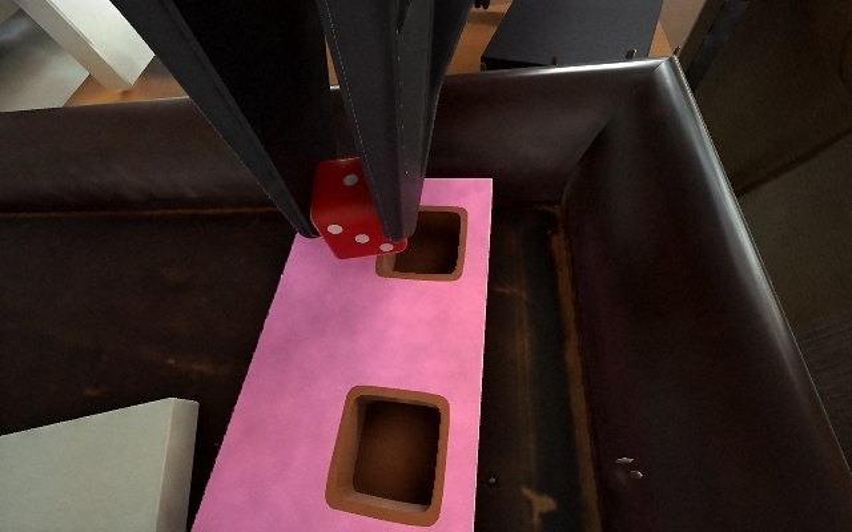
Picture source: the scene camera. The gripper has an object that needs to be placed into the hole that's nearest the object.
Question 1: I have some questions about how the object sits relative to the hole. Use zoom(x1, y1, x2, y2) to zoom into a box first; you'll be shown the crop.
zoom(290, 100, 540, 350)
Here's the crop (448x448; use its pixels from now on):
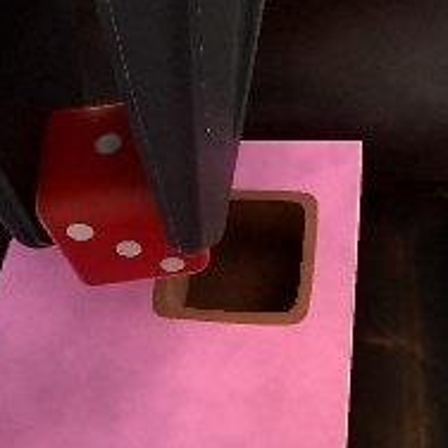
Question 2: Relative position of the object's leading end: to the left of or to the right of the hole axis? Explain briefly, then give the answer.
Leading end at (147, 235), hole at (236, 252)
Gap along the axis ≈ 10.0 mm
Pushed straight in, it lands at (168, 277)
Its miss has a component of 72.3 px left
Scale that way ≈ 7.55 px/mm
Offset = 72.3 / 7.55 = 9.6 mm
=> Left
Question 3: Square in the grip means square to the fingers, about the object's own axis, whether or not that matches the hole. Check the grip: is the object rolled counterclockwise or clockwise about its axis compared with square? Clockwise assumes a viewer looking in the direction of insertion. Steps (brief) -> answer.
Across its leading end, its midline runs from (87, 244) to (208, 226)
Square in the fingers, that would run from (89, 233) to (208, 237)
So it's rolled about 12° counterclockwise
=> Counterclockwise
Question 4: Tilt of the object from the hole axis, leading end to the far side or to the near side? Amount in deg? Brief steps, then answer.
Leading end at (147, 235)
10 mm back along its center line: (123, 178)
If it were straight, that would be at (121, 182)
The difference has a component of 3.3 px to the far side
At about 7.26 px/mm, that's 3.3 / 7.26 = 0.5 mm
Its top leans asin(0.5 / 10) = 3° that way, so its leading end points to the near side
=> 3° to the near side
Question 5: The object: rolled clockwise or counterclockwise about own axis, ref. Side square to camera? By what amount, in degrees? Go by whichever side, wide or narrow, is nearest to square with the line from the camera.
18° clockwise
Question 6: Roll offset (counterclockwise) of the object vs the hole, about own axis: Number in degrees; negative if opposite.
13
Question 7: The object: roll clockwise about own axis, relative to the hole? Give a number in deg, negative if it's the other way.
-13
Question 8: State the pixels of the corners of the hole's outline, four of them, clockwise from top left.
(184, 197), (307, 200), (296, 315), (161, 307)
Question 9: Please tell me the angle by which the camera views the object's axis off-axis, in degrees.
40
